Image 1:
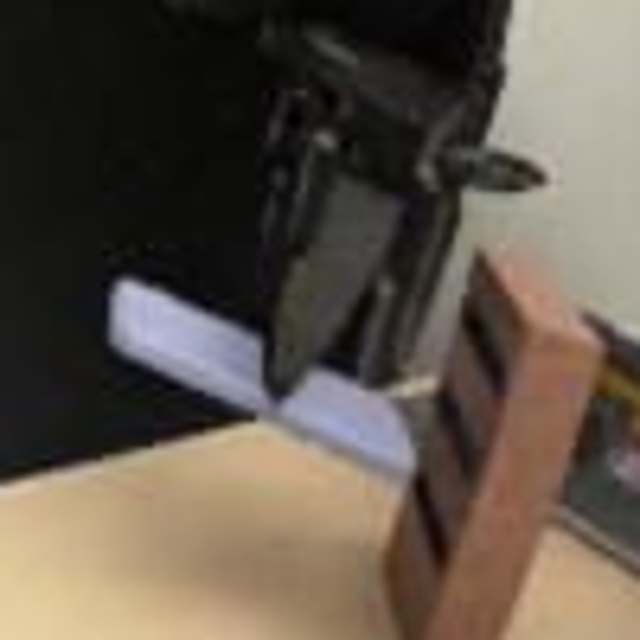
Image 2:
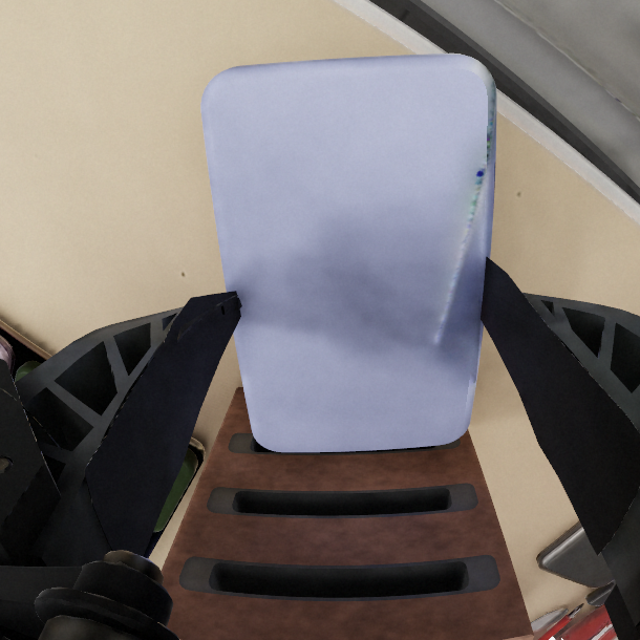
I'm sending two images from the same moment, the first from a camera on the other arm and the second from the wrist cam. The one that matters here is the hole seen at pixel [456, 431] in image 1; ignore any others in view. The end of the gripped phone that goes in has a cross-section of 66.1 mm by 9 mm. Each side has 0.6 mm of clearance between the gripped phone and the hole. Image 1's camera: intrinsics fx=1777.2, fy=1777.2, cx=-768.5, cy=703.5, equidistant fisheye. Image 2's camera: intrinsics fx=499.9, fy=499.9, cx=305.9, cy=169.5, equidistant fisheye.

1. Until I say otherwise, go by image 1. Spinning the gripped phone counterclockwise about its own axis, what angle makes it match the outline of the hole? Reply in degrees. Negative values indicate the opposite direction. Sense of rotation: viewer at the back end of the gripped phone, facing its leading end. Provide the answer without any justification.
-1
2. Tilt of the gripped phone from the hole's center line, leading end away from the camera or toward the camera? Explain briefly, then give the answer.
If it were straight, the gripped phone would be seen about 77° from end-on
It's seen about 74° from end-on
Its back end leans 77 - 74 = 3° toward the camera, so its leading end points away from the camera
So: away
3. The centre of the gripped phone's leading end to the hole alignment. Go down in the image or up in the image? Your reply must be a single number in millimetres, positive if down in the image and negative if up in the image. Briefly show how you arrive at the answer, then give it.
Leading end at [404, 446], hole at [456, 431]
Gap along the axis ≈ 14.9 mm
Pushed straight in, it lands at [443, 458]
Its miss has a component of 29.7 px down in the image
Scale that way ≈ 2.94 px/mm
Offset = 29.7 / 2.94 = 10.1 mm
So: -10.1
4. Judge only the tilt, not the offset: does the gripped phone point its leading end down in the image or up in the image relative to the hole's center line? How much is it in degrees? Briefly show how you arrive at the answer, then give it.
Leading end at [404, 446]
50 mm back along its center line: [280, 385]
If it were straight, that would be at [271, 408]
The difference has a component of 23.8 px up in the image
At about 2.93 px/mm, that's 23.8 / 2.93 = 8.1 mm
Its back end leans asin(8.1 / 50) = 9° that way, so its leading end points down in the image
So: down, 9 degrees
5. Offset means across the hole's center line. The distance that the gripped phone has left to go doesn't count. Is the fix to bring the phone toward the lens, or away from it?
Toward the lens, 9.9 mm.
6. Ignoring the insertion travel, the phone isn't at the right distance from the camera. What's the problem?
It's too far from the camera.
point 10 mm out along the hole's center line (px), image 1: [430, 423]
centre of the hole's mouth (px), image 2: [341, 504]
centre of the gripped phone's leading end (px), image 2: [361, 444]
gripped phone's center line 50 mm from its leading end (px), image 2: [358, 314]
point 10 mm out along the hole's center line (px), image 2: [340, 481]
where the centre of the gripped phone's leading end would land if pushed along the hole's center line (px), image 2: [361, 477]
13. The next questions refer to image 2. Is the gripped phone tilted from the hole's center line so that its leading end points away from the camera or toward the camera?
away
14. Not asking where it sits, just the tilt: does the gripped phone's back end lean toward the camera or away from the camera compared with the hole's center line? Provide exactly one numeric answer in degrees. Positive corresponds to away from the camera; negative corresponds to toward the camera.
-10
